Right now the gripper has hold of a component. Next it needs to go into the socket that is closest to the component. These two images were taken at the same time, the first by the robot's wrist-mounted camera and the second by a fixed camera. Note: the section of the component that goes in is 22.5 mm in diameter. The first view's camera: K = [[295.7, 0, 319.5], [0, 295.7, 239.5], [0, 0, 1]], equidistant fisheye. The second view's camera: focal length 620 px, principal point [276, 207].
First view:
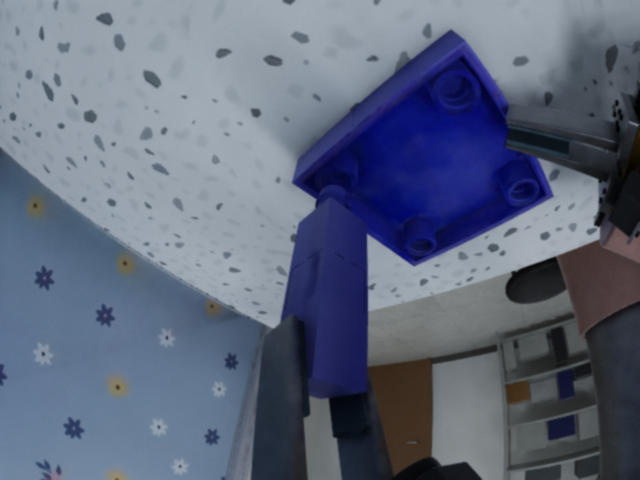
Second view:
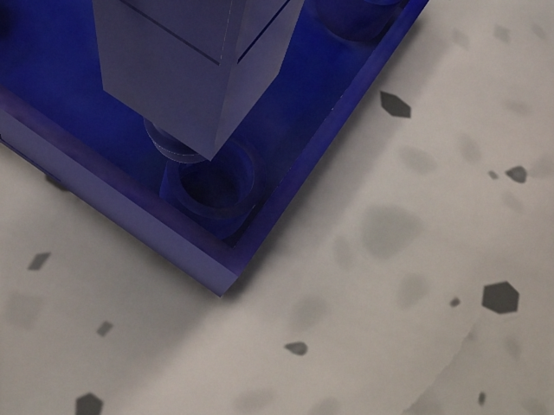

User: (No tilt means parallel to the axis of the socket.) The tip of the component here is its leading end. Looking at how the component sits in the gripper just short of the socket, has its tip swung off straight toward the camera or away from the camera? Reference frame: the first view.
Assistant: Its tip has swung 4° away from the camera.
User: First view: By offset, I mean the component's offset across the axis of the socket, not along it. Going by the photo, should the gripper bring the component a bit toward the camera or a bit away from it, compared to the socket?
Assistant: A bit away from the camera, 13 mm.
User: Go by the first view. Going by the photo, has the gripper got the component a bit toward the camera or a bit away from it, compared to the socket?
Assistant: A bit toward the camera, 13 mm.
